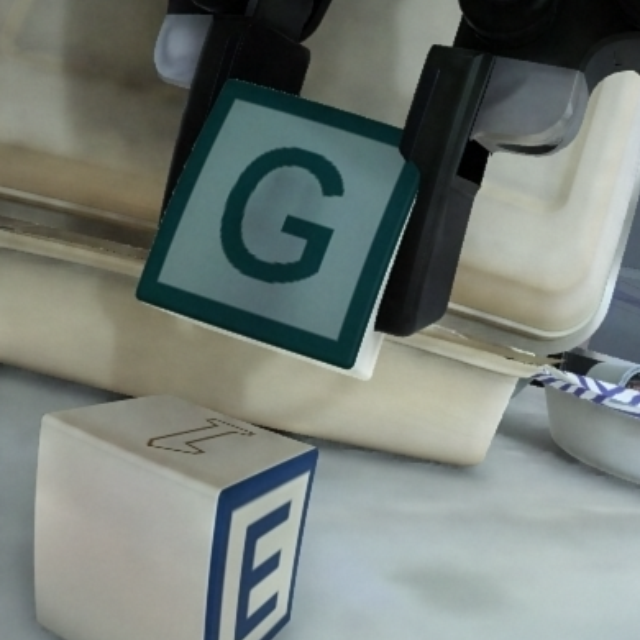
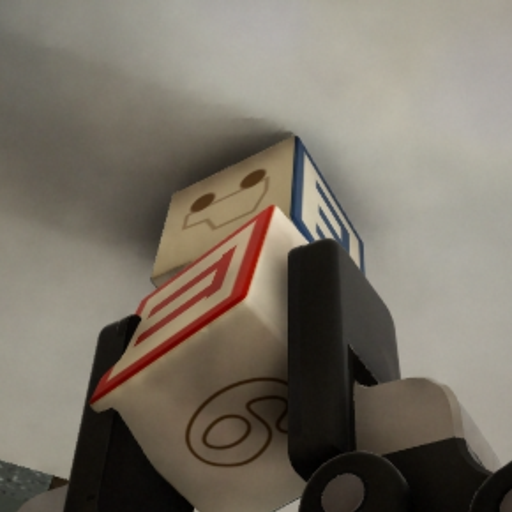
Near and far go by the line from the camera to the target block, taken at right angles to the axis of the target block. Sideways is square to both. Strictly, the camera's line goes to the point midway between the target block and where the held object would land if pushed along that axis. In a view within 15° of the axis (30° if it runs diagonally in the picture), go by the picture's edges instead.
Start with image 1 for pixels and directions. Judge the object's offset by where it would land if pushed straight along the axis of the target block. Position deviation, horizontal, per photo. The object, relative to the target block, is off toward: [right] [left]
Right
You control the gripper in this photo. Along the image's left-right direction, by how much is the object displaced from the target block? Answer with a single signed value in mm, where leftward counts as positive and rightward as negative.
-8.2 mm
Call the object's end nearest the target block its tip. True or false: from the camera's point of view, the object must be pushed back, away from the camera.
False
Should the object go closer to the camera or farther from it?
Closer
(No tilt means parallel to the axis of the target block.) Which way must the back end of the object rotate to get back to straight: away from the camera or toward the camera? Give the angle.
Toward the camera, 8°
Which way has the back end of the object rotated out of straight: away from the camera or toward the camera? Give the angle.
Away from the camera, 8°
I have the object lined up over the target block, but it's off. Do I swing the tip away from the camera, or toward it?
Away from the camera.
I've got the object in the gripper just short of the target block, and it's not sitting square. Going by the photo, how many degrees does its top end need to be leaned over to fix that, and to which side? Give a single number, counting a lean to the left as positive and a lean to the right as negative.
5°
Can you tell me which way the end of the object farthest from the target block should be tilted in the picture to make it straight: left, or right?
Left
